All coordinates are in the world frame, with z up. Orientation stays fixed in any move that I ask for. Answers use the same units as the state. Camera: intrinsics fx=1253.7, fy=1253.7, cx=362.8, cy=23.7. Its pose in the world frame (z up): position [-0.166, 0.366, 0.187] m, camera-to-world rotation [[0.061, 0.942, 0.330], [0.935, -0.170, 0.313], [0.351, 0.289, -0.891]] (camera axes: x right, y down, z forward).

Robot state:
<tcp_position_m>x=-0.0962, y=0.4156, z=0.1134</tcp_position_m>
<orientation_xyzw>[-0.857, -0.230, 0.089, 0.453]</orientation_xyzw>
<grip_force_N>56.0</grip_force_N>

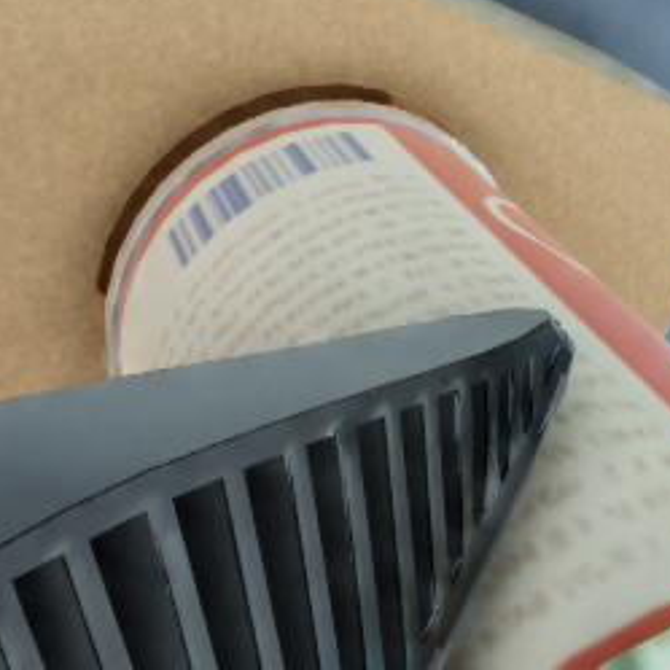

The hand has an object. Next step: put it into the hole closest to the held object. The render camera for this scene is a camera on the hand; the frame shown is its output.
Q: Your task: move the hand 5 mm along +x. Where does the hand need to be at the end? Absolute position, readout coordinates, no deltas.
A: x=-0.0912, y=0.4156, z=0.1134
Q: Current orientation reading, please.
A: [-0.857, -0.230, 0.089, 0.453]
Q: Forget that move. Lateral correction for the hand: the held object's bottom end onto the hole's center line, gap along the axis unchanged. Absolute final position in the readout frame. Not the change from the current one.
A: x=-0.0956, y=0.4160, z=0.1134
